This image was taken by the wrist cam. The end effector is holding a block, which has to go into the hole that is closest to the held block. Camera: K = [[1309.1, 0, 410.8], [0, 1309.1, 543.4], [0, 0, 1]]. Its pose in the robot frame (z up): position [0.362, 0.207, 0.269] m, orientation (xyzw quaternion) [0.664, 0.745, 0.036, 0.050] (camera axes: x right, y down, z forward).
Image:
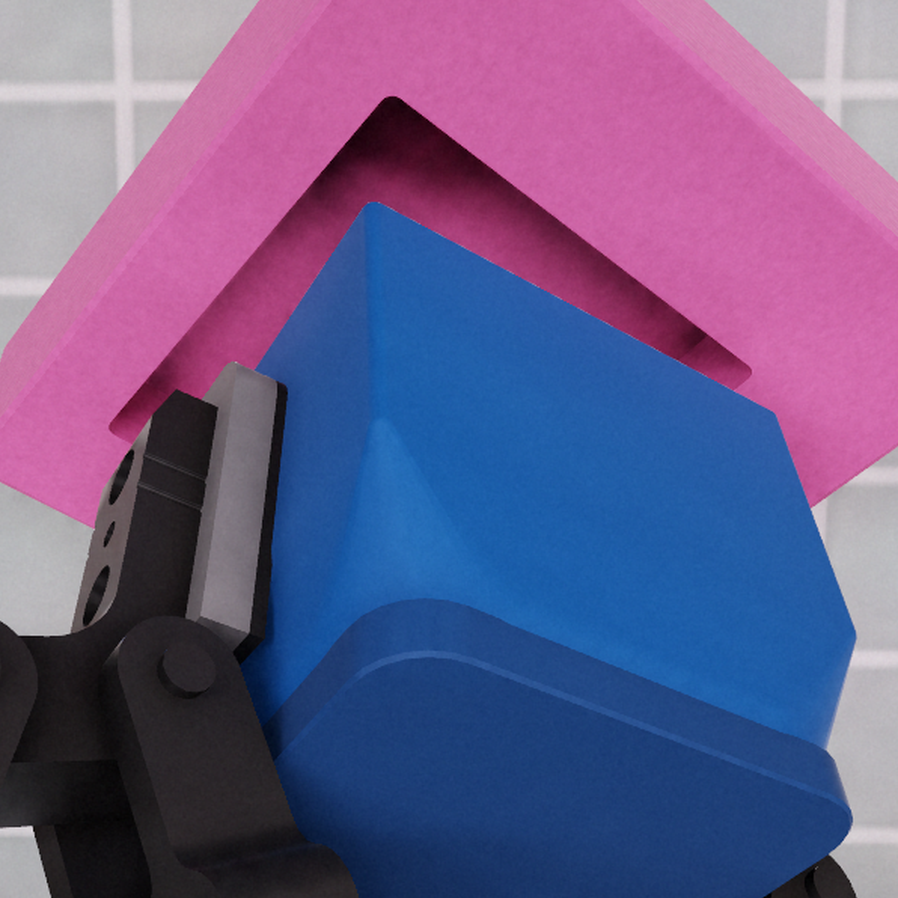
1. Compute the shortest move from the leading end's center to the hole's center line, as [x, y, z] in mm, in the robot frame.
[-0.5, -2.9, 0.8]

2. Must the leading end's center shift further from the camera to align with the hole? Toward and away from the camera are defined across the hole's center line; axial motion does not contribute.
no

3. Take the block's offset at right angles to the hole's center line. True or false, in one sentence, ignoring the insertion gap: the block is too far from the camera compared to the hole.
True, it is too far from the camera.

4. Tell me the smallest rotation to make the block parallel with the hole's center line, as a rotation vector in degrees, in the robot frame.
[1, 0, -1]

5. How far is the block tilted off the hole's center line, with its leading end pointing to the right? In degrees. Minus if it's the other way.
-1.4

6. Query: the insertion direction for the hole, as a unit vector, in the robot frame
[-0.61, -0.11, -0.79]

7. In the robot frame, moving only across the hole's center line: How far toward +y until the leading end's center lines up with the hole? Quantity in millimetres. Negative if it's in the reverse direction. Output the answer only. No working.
-3

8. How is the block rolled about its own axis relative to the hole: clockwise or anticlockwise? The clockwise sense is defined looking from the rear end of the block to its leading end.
anticlockwise

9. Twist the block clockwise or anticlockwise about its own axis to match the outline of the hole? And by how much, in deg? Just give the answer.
7.2° clockwise

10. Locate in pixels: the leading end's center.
[449, 479]

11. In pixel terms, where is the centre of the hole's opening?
[425, 401]

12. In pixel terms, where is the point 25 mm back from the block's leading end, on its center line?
[462, 619]

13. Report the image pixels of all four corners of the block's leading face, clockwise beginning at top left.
[369, 195], [781, 414], [506, 678], [139, 540]

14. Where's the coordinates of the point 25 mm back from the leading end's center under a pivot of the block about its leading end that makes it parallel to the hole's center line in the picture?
[457, 618]

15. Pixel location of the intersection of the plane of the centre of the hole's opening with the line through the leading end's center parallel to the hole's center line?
[445, 407]
